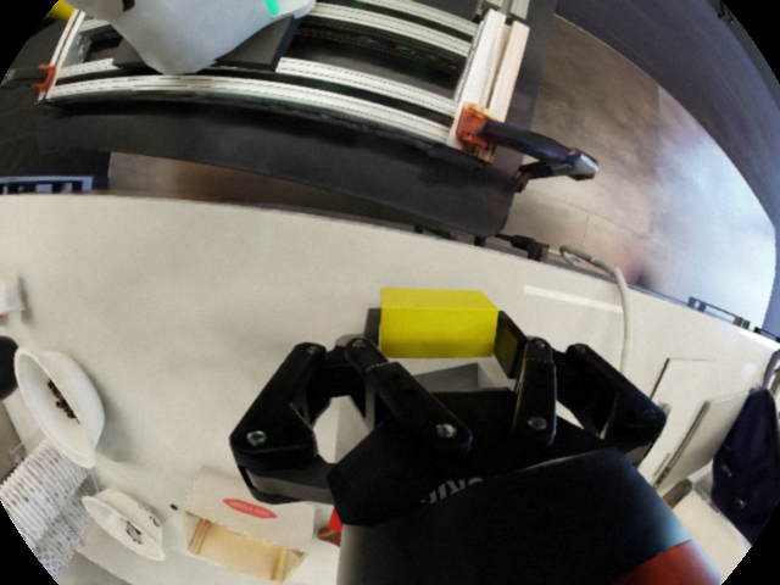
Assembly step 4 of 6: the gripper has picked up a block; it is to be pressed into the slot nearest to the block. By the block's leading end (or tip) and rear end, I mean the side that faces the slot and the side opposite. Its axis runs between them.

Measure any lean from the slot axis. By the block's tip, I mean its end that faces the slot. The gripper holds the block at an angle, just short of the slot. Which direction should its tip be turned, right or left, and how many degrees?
Right, 11 degrees

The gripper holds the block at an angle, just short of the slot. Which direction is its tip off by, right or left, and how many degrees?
Left, 11 degrees

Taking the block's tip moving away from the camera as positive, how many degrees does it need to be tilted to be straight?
-2°

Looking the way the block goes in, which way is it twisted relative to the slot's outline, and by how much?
Clockwise, 4°

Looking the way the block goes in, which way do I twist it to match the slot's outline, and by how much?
Counterclockwise, 4°

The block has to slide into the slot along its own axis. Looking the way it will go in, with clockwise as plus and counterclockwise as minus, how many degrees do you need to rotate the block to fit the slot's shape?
-4°
